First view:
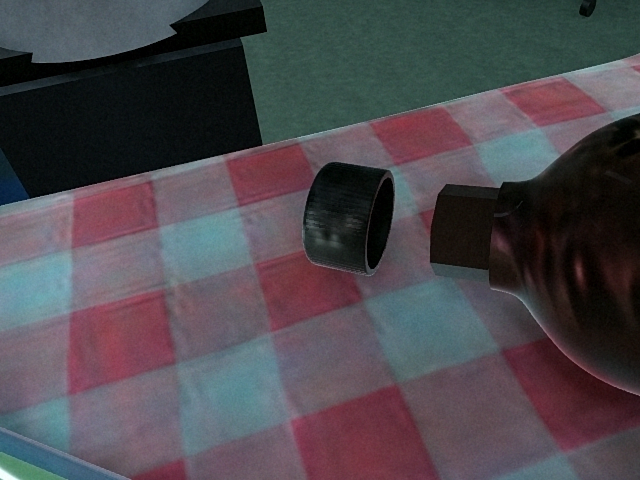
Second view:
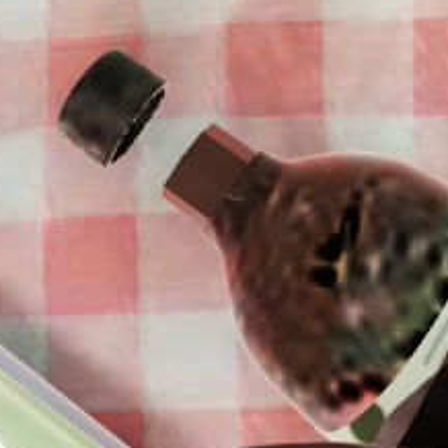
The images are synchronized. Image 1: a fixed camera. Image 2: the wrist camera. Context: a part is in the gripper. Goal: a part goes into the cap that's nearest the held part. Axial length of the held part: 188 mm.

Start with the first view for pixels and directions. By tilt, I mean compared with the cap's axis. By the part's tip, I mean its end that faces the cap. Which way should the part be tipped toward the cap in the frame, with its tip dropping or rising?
rising

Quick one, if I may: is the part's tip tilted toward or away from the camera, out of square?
Away

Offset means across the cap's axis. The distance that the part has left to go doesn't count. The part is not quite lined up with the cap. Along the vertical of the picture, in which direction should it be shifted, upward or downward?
Downward

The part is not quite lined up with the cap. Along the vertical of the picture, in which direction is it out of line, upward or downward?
Upward
